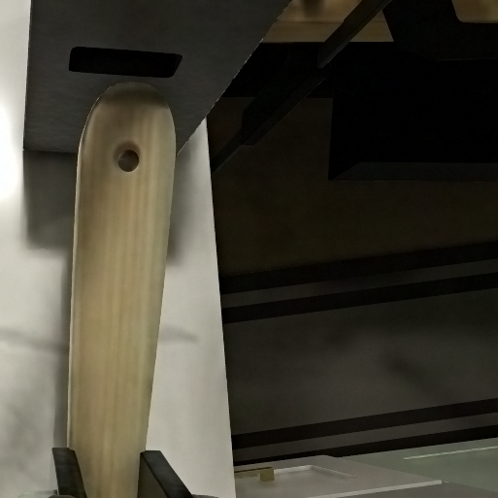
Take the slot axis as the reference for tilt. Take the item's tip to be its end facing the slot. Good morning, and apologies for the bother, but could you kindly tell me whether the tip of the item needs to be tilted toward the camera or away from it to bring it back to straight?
Away

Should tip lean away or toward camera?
away

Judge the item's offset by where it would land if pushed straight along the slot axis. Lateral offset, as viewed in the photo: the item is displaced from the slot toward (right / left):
Right

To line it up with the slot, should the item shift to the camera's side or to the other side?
the camera's side

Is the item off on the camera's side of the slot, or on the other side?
the other side
